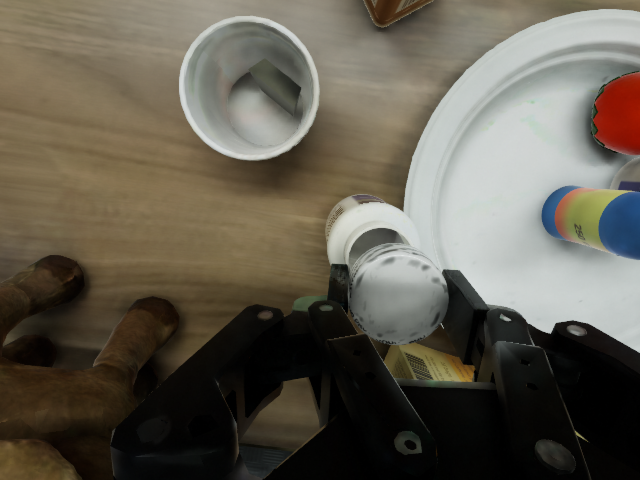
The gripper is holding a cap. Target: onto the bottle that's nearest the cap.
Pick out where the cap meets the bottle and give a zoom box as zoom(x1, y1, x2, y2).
zoom(270, 180, 490, 400)
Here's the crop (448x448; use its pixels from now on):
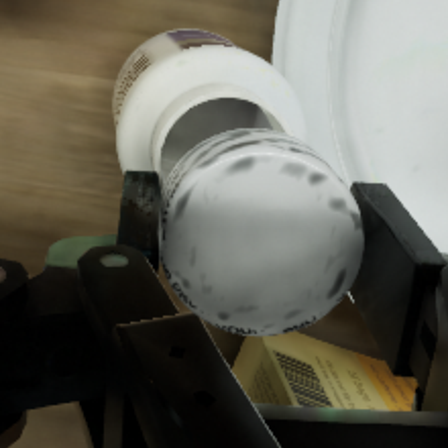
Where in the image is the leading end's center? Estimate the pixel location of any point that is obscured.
(249, 214)
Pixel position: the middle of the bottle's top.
(225, 162)
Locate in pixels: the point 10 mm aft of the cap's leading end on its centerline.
(256, 231)
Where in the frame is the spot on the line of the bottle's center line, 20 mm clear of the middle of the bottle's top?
(242, 187)
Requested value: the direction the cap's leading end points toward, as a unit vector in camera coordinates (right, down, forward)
[0.05, -0.23, 0.97]
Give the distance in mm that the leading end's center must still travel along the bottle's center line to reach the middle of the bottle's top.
5.4 mm
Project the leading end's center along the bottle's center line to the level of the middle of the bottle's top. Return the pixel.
(245, 207)
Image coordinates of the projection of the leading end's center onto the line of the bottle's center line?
(230, 168)
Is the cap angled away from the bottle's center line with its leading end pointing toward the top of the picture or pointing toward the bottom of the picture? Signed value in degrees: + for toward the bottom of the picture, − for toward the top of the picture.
-2
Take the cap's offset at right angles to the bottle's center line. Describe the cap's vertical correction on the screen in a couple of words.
Move it up
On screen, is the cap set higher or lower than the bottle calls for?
lower
